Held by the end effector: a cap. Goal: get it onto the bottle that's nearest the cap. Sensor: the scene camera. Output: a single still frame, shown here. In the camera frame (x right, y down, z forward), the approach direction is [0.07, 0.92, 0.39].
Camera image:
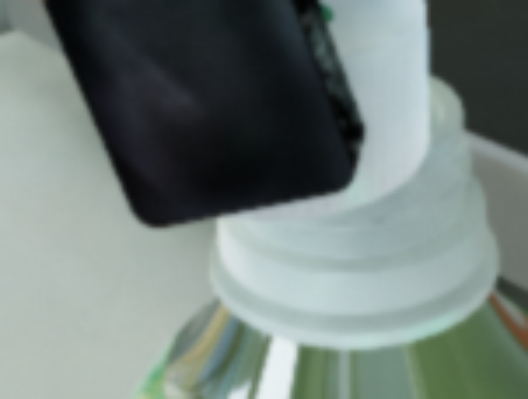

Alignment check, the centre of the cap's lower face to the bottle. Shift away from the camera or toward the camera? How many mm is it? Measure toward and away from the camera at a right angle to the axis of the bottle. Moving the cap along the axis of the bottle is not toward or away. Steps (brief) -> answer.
Lower end at (277, 146), bottle at (347, 109)
Gap along the axis ≈ 3.6 mm
Pushed straight on, it lands at (279, 177)
Its miss has a component of 64.5 px toward the camera
Scale that way ≈ 4.61 px/mm
Offset = 64.5 / 4.61 = 14.0 mm
Answer: away, 14.0 mm
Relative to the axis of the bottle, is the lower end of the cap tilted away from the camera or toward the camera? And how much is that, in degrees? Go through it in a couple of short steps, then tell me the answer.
Lower end at (277, 146)
10 mm back along its center line: (274, 58)
If it were straight, that would be at (272, 58)
The difference has a component of 0.0 px toward the camera
At about 4.46 px/mm, that's 0.0 / 4.46 = 0.0 mm
Its back end leans asin(0.0 / 10) = 0° that way
Answer: 0 degrees
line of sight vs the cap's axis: 61 degrees
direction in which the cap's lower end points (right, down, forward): [0.06, 0.92, 0.39]
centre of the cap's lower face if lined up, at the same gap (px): (345, 80)
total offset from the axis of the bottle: 15.9 mm
